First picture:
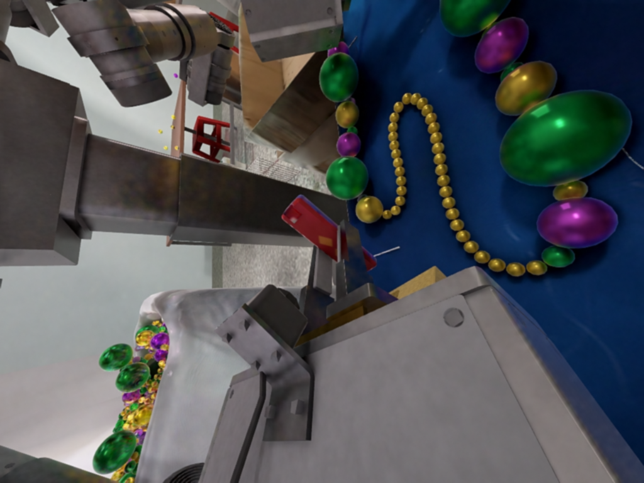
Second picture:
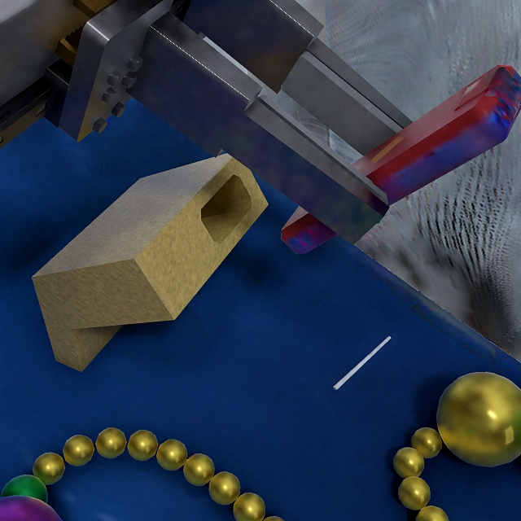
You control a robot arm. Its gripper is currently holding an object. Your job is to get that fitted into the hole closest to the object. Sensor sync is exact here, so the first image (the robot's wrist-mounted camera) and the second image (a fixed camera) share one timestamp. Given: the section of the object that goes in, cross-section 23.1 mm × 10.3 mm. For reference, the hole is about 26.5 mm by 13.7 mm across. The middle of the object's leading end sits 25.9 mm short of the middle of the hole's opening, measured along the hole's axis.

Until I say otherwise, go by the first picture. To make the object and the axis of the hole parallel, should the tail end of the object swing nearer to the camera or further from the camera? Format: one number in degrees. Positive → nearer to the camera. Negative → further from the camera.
-20
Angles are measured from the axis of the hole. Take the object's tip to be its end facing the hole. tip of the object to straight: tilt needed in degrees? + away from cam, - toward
-20°
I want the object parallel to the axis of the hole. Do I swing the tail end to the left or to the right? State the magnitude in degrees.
right, 6°
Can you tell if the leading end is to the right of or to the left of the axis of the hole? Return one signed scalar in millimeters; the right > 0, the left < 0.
7.2
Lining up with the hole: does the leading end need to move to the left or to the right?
left
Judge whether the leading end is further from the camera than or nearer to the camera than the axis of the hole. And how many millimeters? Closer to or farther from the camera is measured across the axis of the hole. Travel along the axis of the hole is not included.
further, 8.2 mm
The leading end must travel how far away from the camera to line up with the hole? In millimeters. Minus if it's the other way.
-8.2
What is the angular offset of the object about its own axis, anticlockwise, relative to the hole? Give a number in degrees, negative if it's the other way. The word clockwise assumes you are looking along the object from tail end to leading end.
3
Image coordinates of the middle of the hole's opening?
(385, 301)
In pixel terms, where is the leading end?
(367, 269)
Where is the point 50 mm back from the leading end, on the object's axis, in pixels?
(321, 231)
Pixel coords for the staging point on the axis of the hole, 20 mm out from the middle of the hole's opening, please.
(367, 282)
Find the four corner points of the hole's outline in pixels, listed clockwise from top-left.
(375, 303), (400, 288), (397, 299), (371, 313)
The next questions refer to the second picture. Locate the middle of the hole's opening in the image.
(227, 208)
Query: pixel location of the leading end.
(302, 225)
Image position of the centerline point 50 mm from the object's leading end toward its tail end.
(414, 155)
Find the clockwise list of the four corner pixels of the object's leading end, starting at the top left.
(307, 194), (327, 214), (296, 258), (275, 237)
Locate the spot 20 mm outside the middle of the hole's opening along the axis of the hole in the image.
(274, 197)
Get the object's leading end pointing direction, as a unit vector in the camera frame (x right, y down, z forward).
[-0.53, 0.32, 0.79]
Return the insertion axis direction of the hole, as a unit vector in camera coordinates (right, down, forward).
[-0.77, 0.12, 0.62]
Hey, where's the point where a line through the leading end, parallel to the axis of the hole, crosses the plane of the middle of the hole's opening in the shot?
(240, 237)
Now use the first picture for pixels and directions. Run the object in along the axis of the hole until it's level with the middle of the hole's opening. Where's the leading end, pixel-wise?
(389, 292)
